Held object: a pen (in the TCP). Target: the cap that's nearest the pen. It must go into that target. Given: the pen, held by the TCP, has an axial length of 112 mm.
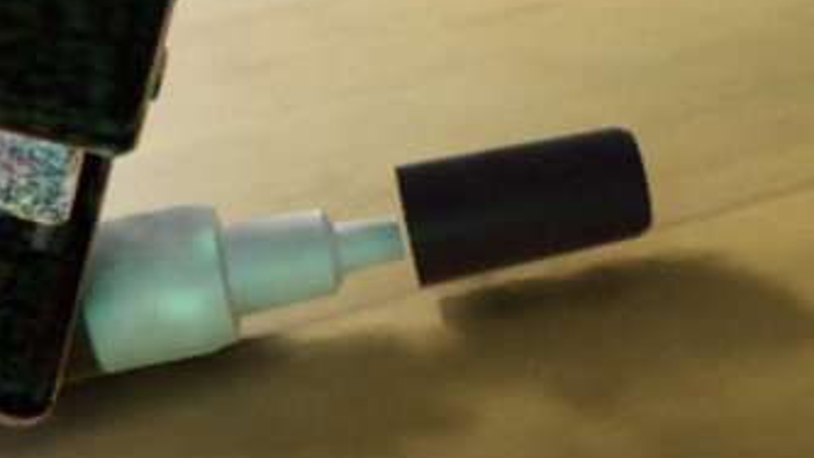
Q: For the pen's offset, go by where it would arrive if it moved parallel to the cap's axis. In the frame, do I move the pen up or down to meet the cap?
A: up
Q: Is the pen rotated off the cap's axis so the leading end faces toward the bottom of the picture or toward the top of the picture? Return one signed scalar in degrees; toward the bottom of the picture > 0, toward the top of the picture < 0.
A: 0.5
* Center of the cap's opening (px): (407, 227)
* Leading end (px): (401, 237)
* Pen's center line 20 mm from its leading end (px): (228, 271)
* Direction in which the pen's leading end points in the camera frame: [0.98, -0.20, -0.03]
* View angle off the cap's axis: 89.2°
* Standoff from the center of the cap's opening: 0.9 mm
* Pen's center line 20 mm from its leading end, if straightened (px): (229, 273)
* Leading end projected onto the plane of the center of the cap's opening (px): (409, 235)
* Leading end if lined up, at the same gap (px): (399, 229)
